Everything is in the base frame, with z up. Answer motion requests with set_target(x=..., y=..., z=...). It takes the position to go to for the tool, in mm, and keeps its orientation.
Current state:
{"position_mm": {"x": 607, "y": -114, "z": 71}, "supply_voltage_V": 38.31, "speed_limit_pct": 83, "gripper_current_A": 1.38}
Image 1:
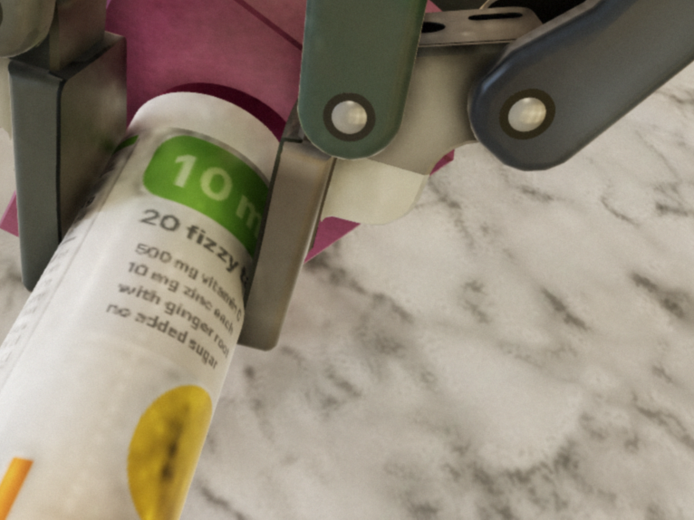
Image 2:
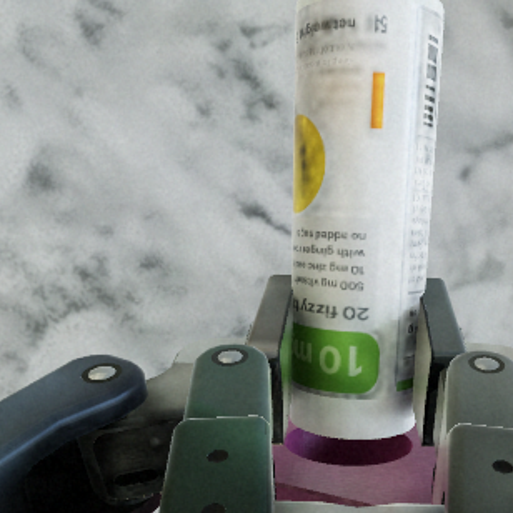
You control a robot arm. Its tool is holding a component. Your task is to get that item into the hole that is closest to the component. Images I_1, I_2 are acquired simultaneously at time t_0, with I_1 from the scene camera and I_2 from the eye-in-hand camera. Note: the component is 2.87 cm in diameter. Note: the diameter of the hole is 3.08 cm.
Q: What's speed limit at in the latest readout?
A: 83%
